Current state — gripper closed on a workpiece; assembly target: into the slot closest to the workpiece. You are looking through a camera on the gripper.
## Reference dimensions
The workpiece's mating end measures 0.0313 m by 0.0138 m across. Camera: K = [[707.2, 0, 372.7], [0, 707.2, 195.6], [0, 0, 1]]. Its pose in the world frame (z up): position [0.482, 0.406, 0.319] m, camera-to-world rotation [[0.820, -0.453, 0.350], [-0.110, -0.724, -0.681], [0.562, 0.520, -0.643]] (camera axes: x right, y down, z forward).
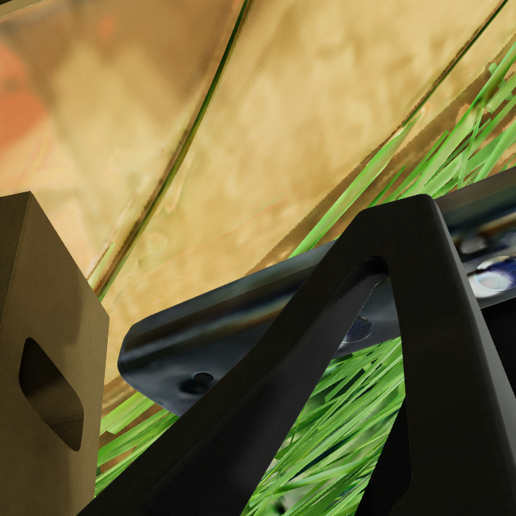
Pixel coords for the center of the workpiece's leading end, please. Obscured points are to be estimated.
x=142, y=377
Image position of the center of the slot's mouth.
x=54, y=397
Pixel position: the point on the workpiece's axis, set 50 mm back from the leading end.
x=348, y=318
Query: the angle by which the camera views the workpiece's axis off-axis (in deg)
54°
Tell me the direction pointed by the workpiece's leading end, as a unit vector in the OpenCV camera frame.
[-0.91, 0.31, 0.27]
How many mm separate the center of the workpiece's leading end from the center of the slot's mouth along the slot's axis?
21.6 mm
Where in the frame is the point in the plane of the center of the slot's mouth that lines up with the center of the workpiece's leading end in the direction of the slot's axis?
x=43, y=400
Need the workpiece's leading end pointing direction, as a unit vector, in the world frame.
[-0.79, -0.30, -0.52]
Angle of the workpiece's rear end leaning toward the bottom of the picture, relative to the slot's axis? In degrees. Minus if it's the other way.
-3
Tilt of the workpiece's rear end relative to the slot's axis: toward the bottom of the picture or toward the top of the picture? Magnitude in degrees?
up, 3°
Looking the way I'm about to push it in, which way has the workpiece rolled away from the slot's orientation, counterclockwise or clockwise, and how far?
Clockwise, 2°.
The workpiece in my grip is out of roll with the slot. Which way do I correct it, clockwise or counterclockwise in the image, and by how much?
Counterclockwise, by 2°.
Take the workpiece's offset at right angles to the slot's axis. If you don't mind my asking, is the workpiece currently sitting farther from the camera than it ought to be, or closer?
closer
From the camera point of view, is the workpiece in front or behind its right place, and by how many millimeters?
In front, 5.4 mm
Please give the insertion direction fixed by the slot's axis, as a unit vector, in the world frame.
[-0.92, 0.00, -0.39]
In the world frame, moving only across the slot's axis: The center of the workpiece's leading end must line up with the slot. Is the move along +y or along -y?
-y
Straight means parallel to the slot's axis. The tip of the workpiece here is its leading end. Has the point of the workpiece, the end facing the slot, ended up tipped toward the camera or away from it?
Away from it
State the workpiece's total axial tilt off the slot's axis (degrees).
20°
